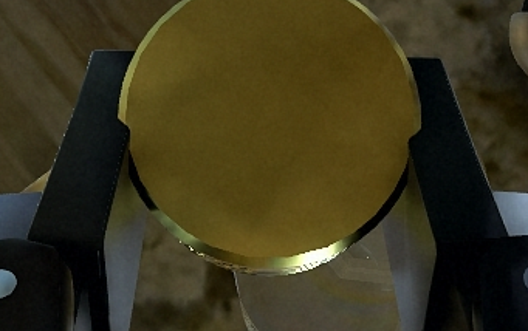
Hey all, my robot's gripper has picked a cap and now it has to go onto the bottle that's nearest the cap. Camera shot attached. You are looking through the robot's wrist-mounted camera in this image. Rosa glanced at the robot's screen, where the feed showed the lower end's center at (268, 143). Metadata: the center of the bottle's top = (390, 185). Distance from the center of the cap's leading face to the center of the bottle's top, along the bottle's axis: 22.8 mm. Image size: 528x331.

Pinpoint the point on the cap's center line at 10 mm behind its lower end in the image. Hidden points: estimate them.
(269, 127)

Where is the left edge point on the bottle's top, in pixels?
(290, 184)

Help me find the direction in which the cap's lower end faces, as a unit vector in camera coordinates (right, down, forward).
[-0.03, 0.31, 0.95]

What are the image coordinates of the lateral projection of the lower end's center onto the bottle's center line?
(416, 145)

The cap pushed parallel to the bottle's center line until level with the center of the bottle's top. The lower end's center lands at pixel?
(266, 184)

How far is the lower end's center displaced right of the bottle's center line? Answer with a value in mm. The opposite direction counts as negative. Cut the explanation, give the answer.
-20.0

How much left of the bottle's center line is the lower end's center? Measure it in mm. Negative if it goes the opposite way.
20.0

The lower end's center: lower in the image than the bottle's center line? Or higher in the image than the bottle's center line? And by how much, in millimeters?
0.0 mm

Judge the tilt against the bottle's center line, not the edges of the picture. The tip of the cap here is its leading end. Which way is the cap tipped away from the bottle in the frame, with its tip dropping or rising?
rising

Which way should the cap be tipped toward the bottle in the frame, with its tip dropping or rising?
dropping
